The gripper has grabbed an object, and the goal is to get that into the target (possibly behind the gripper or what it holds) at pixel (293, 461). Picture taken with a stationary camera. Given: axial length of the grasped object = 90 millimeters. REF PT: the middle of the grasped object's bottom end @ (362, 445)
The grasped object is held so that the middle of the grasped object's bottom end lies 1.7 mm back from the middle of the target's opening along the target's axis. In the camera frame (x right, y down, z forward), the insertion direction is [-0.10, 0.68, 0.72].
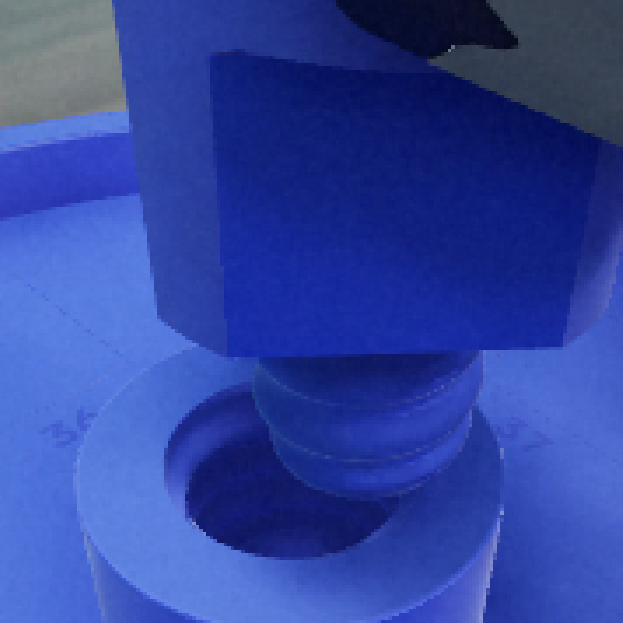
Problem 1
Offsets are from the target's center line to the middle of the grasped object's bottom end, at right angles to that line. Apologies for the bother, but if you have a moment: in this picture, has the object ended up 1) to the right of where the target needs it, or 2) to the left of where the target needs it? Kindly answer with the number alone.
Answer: 1

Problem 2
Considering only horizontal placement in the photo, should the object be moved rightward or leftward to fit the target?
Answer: It should be moved leftward.

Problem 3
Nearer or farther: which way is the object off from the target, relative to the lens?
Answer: Farther

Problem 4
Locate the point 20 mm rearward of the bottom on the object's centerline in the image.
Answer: (367, 283)

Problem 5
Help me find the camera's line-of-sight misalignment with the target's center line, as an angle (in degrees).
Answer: 45

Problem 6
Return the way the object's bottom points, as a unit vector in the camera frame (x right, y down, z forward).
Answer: [-0.09, 0.69, 0.72]

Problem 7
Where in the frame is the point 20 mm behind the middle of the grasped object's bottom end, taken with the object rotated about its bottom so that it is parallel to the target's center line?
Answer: (369, 285)

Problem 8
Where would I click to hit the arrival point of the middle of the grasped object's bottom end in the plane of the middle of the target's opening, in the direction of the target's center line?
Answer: (361, 457)
